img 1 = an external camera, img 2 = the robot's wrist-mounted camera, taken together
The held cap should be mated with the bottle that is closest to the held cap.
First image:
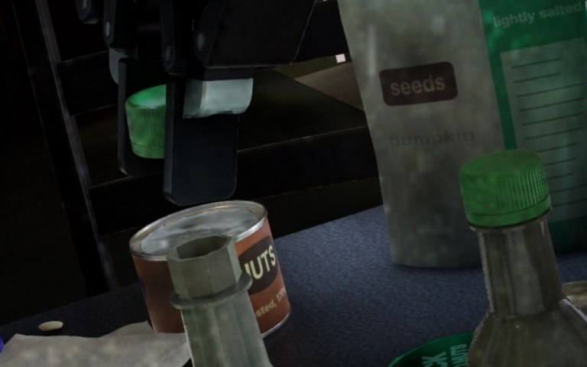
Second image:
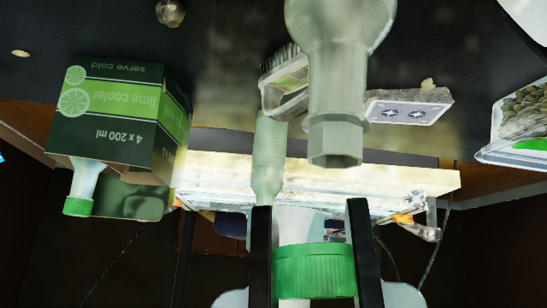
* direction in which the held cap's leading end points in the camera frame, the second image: [-0.04, -0.93, 0.37]
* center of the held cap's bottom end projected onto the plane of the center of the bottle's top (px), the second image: [316, 157]
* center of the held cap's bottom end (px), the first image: [175, 143]
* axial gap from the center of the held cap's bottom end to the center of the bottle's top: 32 mm
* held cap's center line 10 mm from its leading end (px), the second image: [315, 279]
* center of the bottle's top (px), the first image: [199, 247]
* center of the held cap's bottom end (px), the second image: [312, 247]
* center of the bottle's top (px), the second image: [334, 161]
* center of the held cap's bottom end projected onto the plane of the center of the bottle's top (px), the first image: [200, 238]
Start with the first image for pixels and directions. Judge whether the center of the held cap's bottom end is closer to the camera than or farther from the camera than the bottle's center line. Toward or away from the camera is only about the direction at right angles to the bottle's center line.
farther
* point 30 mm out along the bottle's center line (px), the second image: [332, 245]
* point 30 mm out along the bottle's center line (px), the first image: [174, 155]
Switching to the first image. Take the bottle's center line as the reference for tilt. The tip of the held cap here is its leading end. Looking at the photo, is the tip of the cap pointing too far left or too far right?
It's pointing too far left.
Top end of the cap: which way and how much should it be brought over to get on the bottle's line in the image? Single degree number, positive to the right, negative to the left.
-6°
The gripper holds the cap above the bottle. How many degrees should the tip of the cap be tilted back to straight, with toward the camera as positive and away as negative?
+5°
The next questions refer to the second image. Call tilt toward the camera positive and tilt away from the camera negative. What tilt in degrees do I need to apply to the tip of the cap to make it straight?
+4°
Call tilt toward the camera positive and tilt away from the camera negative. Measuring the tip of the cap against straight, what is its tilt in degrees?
-4°
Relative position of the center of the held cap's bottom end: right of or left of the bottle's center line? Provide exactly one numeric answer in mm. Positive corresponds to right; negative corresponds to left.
-7
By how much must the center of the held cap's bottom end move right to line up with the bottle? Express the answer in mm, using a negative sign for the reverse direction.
7
